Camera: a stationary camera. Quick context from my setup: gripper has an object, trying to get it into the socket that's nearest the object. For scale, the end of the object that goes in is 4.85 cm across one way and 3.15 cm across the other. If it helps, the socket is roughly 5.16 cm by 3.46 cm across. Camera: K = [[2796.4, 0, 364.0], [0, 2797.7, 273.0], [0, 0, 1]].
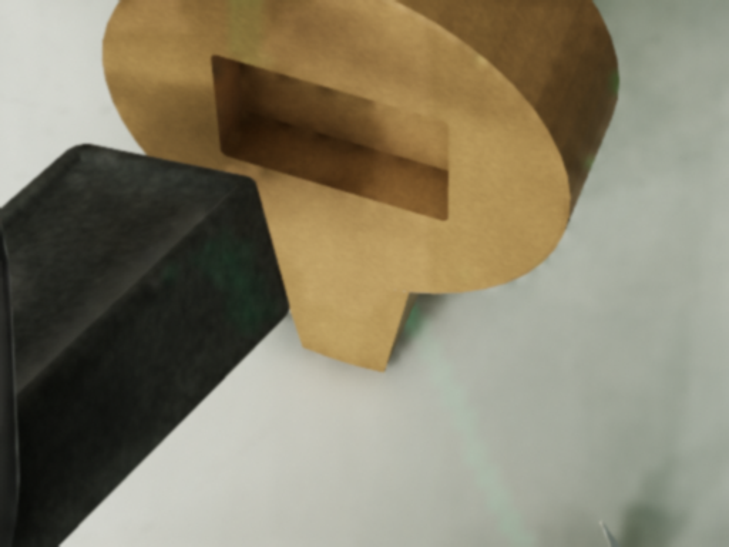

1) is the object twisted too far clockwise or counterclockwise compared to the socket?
counterclockwise

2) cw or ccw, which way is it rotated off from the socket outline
ccw

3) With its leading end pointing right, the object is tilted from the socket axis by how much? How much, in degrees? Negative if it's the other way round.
16

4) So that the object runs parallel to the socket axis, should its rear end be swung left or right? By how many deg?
Right, 16°

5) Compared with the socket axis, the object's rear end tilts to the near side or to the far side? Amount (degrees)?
Near side, 8°
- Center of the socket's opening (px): (331, 139)
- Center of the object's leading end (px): (187, 221)
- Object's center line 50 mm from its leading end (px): (32, 366)
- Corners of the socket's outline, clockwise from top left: (210, 53), (448, 122), (448, 222), (221, 154)
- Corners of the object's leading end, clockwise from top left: (82, 139), (258, 174), (293, 304), (121, 264)
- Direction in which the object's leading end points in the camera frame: [0.55, -0.56, 0.62]
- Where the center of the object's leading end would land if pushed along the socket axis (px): (245, 106)
